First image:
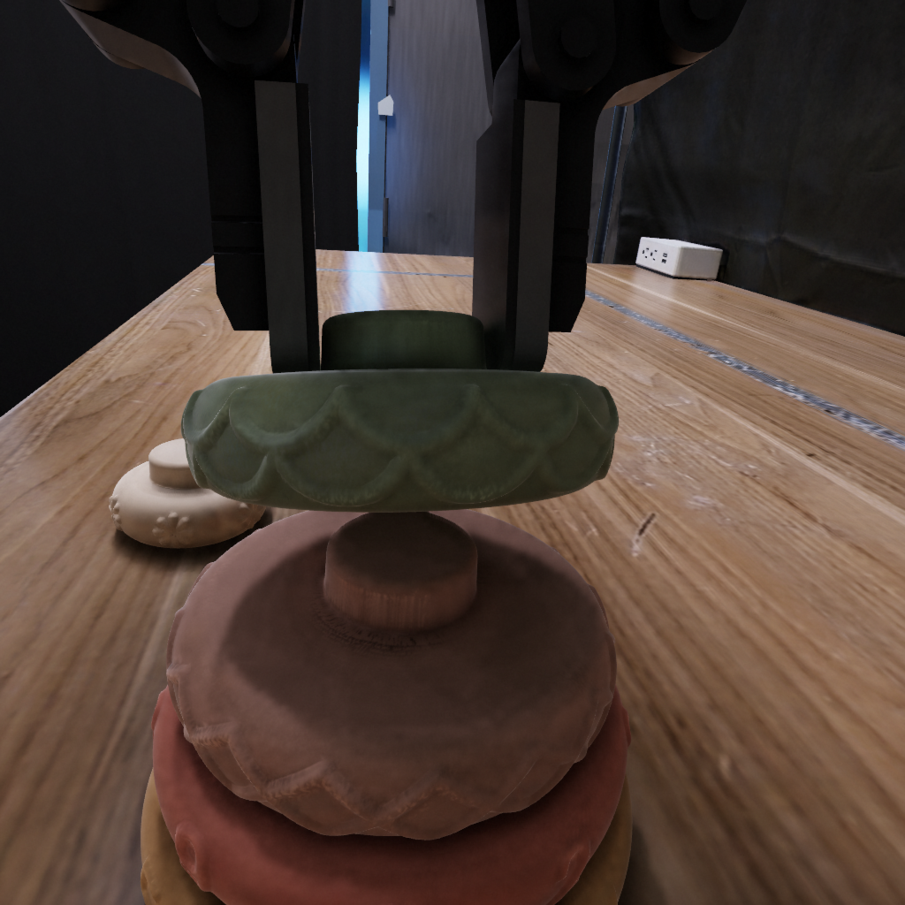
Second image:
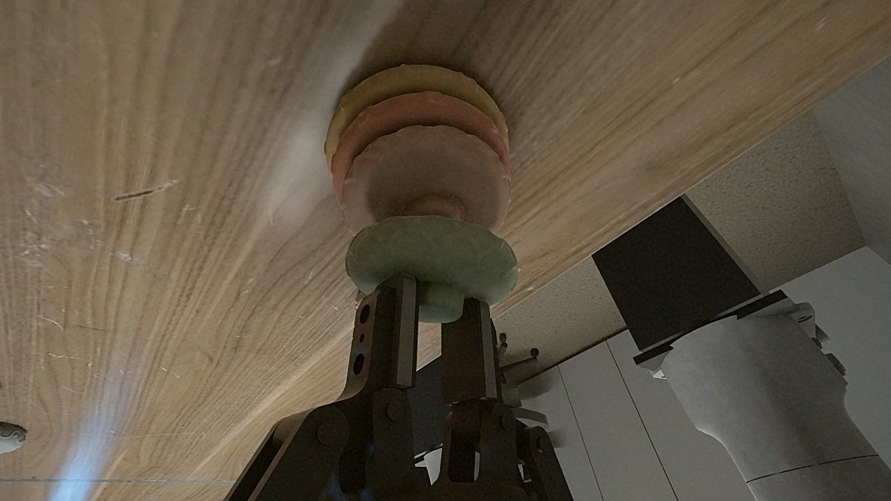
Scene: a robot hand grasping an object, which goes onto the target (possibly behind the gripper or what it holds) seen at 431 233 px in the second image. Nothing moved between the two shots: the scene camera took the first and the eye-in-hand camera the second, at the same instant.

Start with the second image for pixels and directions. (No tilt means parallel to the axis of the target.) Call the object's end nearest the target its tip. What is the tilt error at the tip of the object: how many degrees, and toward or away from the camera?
15° toward the camera
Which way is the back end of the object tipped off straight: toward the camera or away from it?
The back end is tipped away from the camera.
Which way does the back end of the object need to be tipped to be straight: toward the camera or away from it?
The back end needs to be tipped toward the camera.
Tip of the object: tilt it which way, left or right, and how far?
12° to the left
